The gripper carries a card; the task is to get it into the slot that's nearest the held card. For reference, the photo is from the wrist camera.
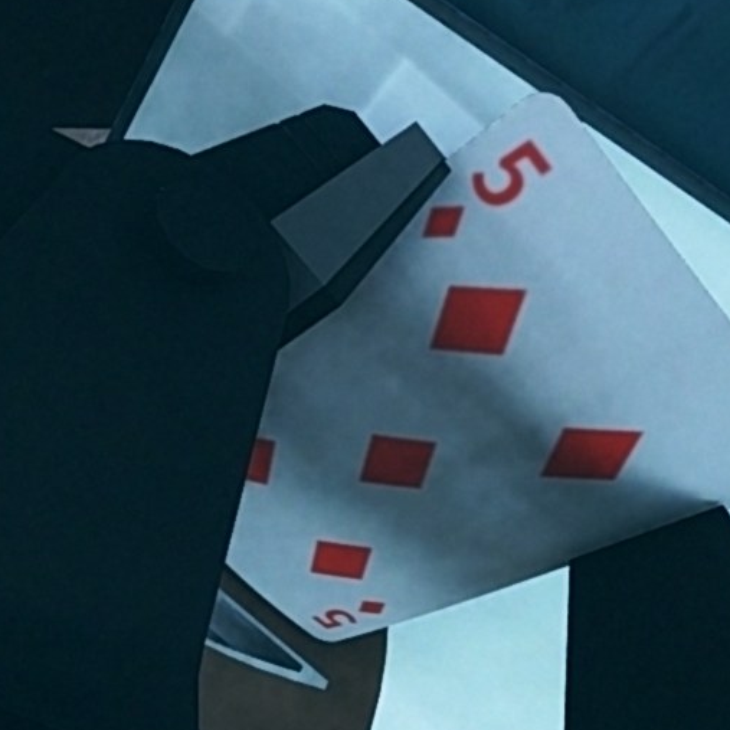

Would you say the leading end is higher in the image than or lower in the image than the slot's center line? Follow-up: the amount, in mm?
4.5 mm higher

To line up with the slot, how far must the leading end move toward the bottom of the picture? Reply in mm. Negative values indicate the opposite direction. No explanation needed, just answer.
4.5

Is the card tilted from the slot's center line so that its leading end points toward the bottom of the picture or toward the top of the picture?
Down

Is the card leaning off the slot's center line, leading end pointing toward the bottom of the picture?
Yes

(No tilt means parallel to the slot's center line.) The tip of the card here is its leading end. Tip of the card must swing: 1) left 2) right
2

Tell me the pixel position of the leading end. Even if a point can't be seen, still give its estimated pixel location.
(217, 541)

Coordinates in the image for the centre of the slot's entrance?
(161, 579)

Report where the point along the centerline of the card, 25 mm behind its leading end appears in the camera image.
(312, 494)

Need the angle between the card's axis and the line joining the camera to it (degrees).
37

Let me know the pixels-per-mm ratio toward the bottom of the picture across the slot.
6.5

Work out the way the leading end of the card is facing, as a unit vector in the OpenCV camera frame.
[-0.71, 0.53, 0.47]

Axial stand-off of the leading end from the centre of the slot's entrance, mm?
9.1 mm

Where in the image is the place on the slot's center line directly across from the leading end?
(175, 564)

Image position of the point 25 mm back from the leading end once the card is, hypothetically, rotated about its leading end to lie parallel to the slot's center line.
(271, 490)

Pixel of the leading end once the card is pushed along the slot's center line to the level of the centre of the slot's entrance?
(202, 556)
